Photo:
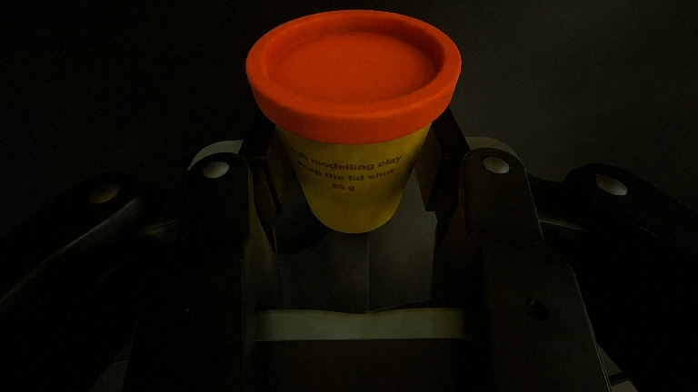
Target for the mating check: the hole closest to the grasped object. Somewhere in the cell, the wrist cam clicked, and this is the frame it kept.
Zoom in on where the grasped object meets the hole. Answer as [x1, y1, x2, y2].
[160, 0, 490, 330]
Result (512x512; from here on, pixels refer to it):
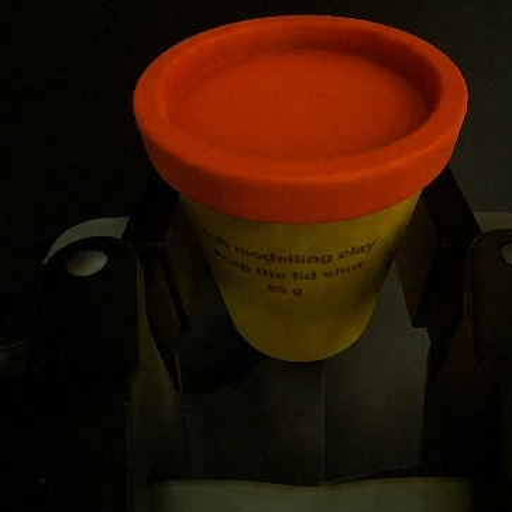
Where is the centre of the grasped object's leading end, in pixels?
(300, 297)
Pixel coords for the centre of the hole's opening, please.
(202, 316)
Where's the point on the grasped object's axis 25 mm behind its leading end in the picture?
(299, 223)
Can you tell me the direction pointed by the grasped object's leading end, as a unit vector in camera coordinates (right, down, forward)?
[0.02, 0.60, 0.80]
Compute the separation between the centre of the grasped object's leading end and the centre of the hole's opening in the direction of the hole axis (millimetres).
9
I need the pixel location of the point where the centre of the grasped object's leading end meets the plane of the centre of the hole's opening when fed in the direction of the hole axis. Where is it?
(300, 312)
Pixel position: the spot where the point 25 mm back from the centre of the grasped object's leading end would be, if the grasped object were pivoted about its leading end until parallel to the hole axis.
(298, 238)
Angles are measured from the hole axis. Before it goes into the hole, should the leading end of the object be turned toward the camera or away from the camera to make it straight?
away
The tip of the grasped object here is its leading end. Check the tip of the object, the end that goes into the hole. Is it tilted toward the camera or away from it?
Toward the camera
